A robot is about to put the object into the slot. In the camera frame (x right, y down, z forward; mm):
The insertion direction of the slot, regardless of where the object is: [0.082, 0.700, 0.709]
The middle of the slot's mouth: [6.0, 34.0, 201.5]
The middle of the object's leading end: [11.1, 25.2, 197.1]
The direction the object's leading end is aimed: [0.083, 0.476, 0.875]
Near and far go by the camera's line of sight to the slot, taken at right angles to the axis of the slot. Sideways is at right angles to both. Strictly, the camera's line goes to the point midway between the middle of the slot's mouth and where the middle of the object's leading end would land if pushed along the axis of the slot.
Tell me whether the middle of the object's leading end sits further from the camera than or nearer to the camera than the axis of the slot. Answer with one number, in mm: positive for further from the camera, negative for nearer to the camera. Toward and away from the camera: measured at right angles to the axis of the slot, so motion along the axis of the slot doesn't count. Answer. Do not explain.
3
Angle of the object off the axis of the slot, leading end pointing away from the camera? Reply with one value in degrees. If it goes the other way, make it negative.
16.0
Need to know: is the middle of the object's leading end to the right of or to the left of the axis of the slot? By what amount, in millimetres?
6 mm right
